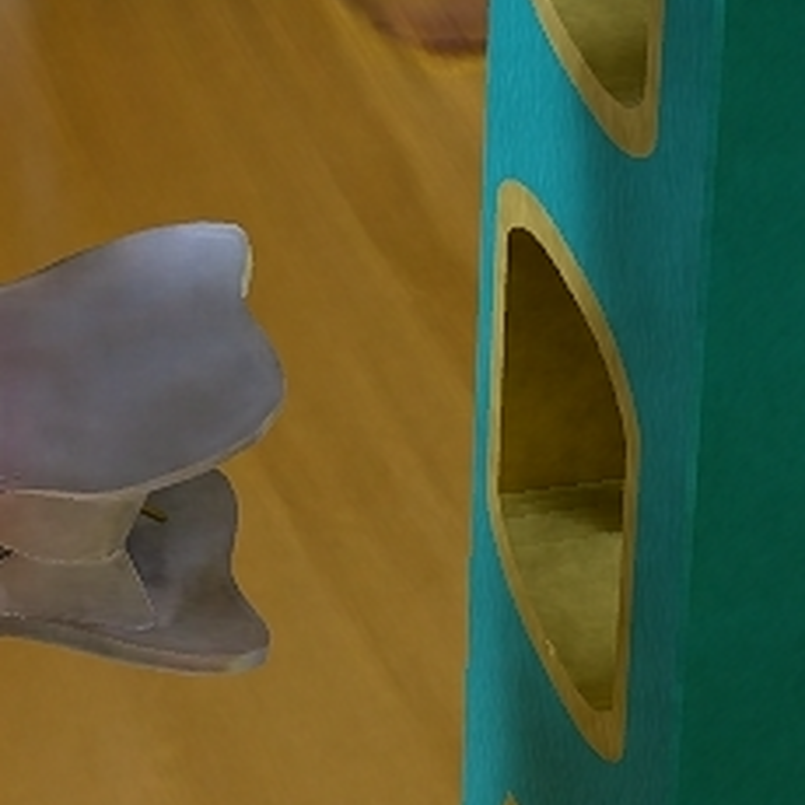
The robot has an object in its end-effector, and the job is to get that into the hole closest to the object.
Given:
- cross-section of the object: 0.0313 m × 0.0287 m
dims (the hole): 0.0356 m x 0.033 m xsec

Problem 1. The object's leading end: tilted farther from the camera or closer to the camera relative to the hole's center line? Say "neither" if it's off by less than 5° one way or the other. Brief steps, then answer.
If it were straight, the object would be seen about 78° from end-on
It's seen about 81° from end-on
Its rear end leans 81 - 78 = 3° farther from the camera, so its leading end points closer to the camera
Final answer: neither
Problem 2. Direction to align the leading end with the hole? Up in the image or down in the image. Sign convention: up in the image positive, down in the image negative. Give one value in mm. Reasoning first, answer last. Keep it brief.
Leading end at (260, 444), hole at (559, 469)
Gap along the axis ≈ 25.2 mm
Pushed straight in, it lands at (559, 404)
Its miss has a component of 63.9 px up in the image
Scale that way ≈ 12.16 px/mm
Offset = 63.9 / 12.16 = 5.3 mm
Final answer: -5.3
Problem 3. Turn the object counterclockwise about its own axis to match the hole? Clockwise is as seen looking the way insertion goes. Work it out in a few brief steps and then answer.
Across its leading end, its midline runs from (252, 586) to (269, 295)
Matched to the hole, that would run from (257, 603) to (264, 278)
So it's rolled about 8° clockwise
Final answer: yes
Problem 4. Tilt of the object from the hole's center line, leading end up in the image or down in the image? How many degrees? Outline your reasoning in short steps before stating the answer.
Leading end at (260, 444)
10 mm back along its center line: (137, 453)
If it were straight, that would be at (139, 460)
The difference has a component of 7.2 px up in the image
At about 12.5 px/mm, that's 7.2 / 12.5 = 0.6 mm
Its rear end leans asin(0.6 / 10) = 3° that way, so its leading end points down in the image
Final answer: 3° down
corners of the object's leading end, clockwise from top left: (245, 204), (294, 389), (275, 681), (229, 495)
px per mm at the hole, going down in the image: 12.1
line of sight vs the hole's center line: 75°
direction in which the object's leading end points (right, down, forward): [0.96, -0.08, 0.26]
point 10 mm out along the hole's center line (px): (442, 485)
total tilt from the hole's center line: 5°
